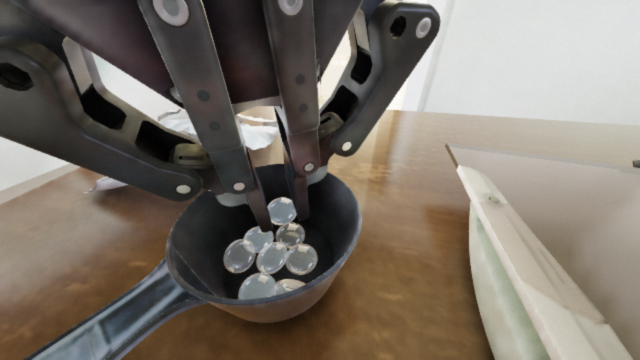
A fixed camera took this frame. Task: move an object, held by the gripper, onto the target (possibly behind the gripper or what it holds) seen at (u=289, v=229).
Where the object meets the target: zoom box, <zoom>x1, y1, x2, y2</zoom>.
<zoom>230, 170, 330, 270</zoom>
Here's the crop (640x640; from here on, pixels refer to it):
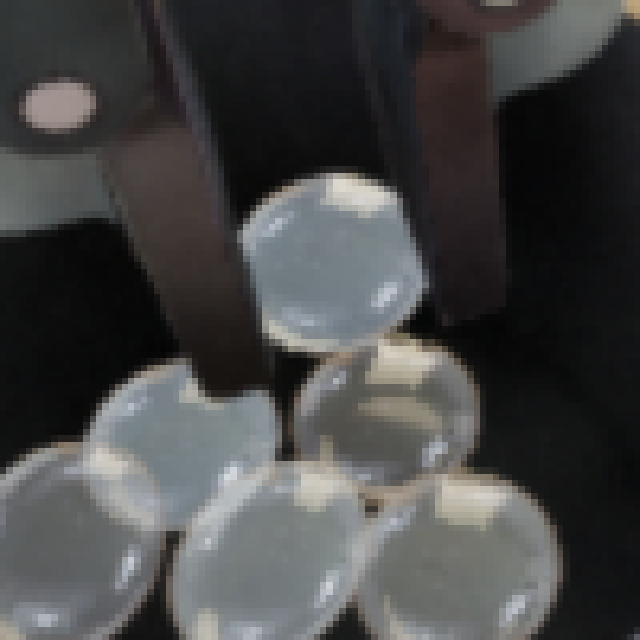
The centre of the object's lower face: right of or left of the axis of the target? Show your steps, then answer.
Lower end at (336, 282), target at (382, 379)
Gap along the axis ≈ 10.6 mm
Pushed straight on, it lands at (346, 357)
Its miss has a component of 32.9 px left
Scale that way ≈ 10.07 px/mm
Offset = 32.9 / 10.07 = 3.3 mm
Answer: left
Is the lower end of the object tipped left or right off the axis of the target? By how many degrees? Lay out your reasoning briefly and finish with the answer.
Lower end at (336, 282)
10 mm back along its center line: (320, 218)
If it were straight, that would be at (326, 204)
The difference has a component of 6.9 px left
At about 11.01 px/mm, that's 6.9 / 11.01 = 0.6 mm
Its top leans asin(0.6 / 10) = 3° that way, so its lower end points right
Answer: 3° right
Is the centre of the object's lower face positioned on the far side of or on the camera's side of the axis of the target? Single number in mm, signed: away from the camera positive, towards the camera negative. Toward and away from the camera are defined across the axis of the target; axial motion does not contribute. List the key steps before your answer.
Lower end at (336, 282), target at (382, 379)
Gap along the axis ≈ 10.6 mm
Pushed straight on, it lands at (346, 357)
Its miss has a component of 27.0 px away from the camera
Scale that way ≈ 7.43 px/mm
Offset = 27.0 / 7.43 = 3.6 mm
Answer: 3.6
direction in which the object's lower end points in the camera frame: [0.02, 0.70, 0.71]
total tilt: 10°
